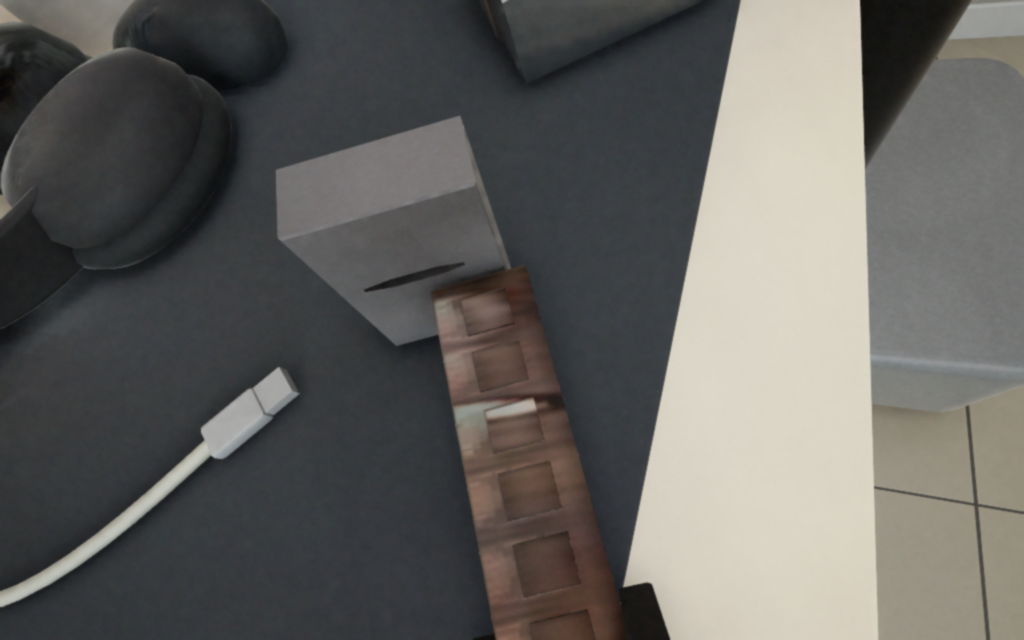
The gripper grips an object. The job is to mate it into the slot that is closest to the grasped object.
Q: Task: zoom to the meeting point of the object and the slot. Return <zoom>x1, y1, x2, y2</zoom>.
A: <zoom>150, 120, 670, 640</zoom>
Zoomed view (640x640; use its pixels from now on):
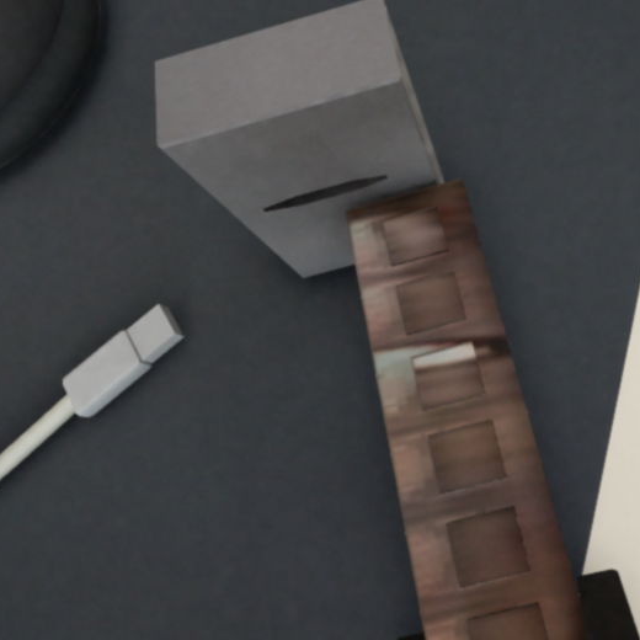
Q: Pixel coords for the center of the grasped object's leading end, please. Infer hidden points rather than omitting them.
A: (403, 195)
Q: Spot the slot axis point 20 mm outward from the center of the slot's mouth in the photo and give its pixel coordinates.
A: (337, 275)
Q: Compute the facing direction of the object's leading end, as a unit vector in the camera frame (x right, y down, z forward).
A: [-0.23, -0.89, 0.39]
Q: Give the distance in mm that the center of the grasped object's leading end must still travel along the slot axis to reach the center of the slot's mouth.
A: 1.7 mm
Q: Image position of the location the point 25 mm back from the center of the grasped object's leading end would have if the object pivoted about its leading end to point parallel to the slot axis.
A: (425, 295)
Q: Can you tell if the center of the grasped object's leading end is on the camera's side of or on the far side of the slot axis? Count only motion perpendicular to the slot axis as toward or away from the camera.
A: far side
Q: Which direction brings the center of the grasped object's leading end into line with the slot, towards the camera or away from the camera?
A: towards
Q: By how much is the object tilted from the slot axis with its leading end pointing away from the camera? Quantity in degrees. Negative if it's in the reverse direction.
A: -1
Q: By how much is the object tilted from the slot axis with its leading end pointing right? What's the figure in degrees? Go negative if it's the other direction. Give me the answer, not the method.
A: -1
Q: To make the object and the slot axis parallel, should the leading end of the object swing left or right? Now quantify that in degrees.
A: 1 degree right
